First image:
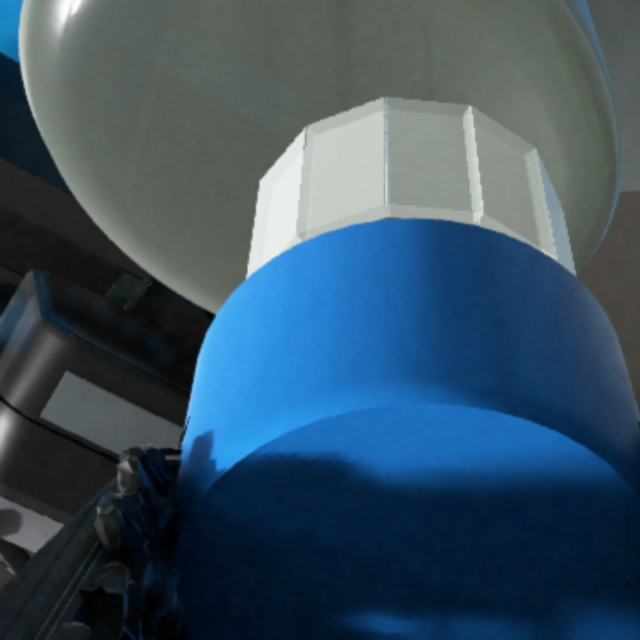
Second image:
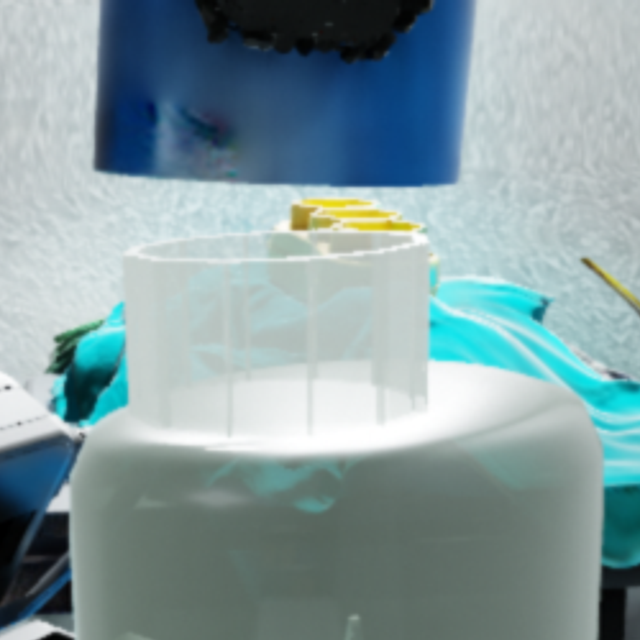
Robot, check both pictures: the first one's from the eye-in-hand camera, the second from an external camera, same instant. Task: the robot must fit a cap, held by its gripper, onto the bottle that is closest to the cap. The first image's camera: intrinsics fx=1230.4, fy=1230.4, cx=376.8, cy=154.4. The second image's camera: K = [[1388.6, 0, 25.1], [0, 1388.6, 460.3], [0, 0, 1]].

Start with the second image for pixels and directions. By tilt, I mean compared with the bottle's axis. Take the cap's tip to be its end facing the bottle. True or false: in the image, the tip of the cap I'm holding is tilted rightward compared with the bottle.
False

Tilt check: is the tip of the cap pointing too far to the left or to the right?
left
